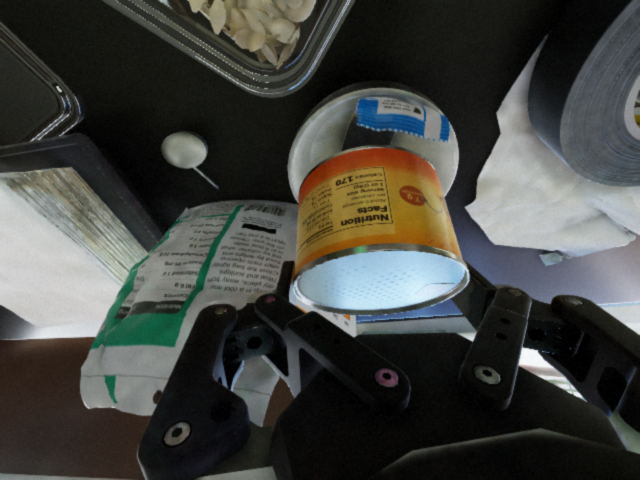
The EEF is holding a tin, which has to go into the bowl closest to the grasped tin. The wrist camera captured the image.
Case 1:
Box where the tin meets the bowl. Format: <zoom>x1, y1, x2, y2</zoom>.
<zoom>130, 0, 520, 390</zoom>
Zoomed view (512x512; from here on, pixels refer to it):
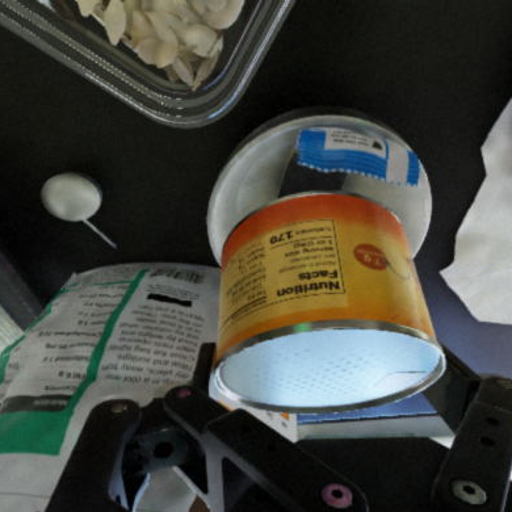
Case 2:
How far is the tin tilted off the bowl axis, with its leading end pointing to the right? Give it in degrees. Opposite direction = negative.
0
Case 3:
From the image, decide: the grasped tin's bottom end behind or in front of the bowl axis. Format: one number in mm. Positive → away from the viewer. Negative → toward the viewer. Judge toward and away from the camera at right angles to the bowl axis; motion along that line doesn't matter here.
-6
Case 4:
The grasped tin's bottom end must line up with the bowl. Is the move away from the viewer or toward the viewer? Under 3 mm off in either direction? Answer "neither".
away
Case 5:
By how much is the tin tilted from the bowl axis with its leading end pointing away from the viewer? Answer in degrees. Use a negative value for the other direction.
-14
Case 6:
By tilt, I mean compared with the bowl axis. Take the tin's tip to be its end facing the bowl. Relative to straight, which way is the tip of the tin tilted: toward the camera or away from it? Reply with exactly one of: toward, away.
toward
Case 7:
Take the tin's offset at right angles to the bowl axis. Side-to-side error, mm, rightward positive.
-4 mm
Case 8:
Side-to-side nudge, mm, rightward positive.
4 mm
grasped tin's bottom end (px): (311, 261)
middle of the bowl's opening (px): (315, 233)
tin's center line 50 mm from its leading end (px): (322, 359)
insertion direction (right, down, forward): [0.05, -0.71, 0.70]
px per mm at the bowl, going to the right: 1.9
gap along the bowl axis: 31 mm
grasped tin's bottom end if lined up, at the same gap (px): (319, 269)
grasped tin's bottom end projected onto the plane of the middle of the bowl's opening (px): (307, 225)
